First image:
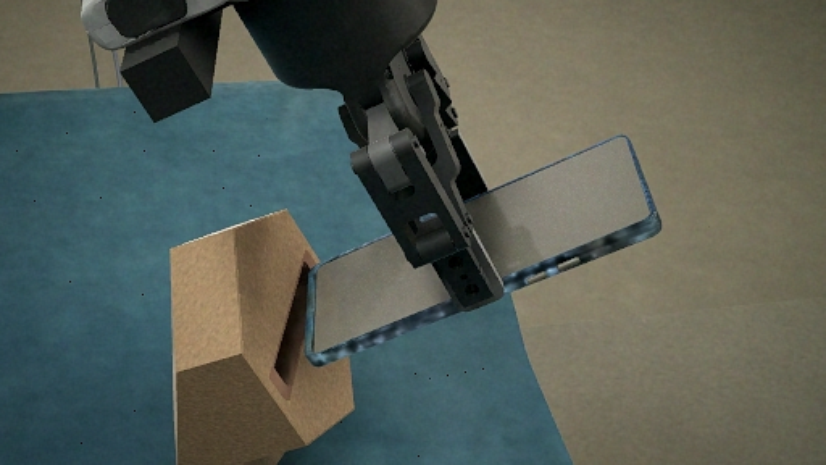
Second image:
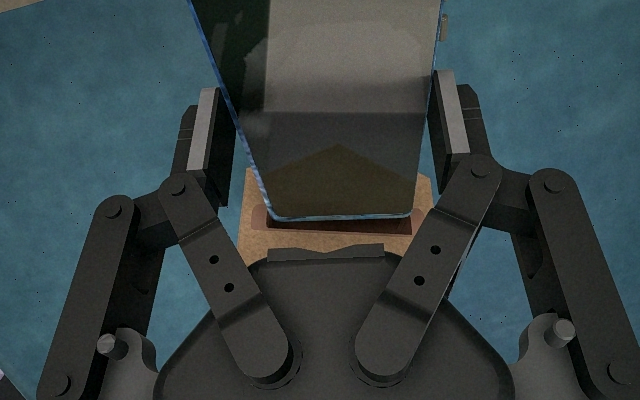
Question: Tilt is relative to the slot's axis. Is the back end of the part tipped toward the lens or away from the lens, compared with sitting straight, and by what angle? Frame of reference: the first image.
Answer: Away from the lens, 7°

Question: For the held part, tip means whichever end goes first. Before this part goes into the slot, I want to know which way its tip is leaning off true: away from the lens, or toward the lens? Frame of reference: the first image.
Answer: Toward the lens

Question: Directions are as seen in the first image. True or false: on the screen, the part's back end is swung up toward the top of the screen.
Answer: True
